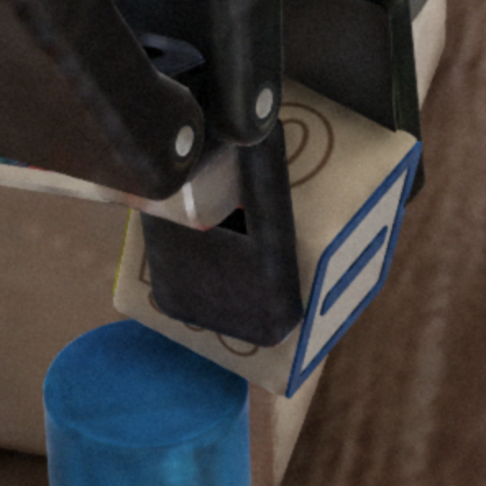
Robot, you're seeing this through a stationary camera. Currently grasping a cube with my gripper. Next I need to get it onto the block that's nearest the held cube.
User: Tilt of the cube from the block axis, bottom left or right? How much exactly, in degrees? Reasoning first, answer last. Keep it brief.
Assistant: Bottom at (247, 296)
10 mm back along its center line: (255, 248)
If it were straight, that would be at (246, 243)
The difference has a component of 8.9 px right
At about 6.99 px/mm, that's 8.9 / 6.99 = 1.3 mm
Its back end leans asin(1.3 / 10) = 7° that way, so its bottom points left
So: 7° left

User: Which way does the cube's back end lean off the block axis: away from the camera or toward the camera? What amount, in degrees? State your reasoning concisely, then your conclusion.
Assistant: Bottom at (247, 296)
10 mm back along its center line: (255, 248)
If it were straight, that would be at (246, 243)
The difference has a component of 4.2 px toward the camera
At about 4.51 px/mm, that's 4.2 / 4.51 = 0.9 mm
Its back end leans asin(0.9 / 10) = 5° that way, so its bottom points away from the camera
So: 5° toward

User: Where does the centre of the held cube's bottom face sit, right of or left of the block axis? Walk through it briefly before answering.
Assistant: Bottom at (247, 296), block at (145, 381)
Gap along the axis ≈ 5.3 mm
Pushed straight on, it lands at (248, 323)
Its miss has a component of 104.6 px right
Scale that way ≈ 6.93 px/mm
Offset = 104.6 / 6.93 = 15.1 mm
So: right

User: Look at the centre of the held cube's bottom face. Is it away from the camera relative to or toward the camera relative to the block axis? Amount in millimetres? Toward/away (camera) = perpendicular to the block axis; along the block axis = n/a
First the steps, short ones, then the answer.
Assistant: Bottom at (247, 296), block at (145, 381)
Gap along the axis ≈ 5.3 mm
Pushed straight on, it lands at (248, 323)
Its miss has a component of 54.4 px away from the camera
Scale that way ≈ 4.61 px/mm
Offset = 54.4 / 4.61 = 11.8 mm
So: 11.8 mm away
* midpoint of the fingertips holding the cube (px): (295, 255)
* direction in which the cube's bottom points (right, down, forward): [-0.14, 0.69, 0.71]
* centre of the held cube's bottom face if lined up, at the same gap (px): (144, 354)
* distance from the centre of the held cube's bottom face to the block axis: 19.2 mm
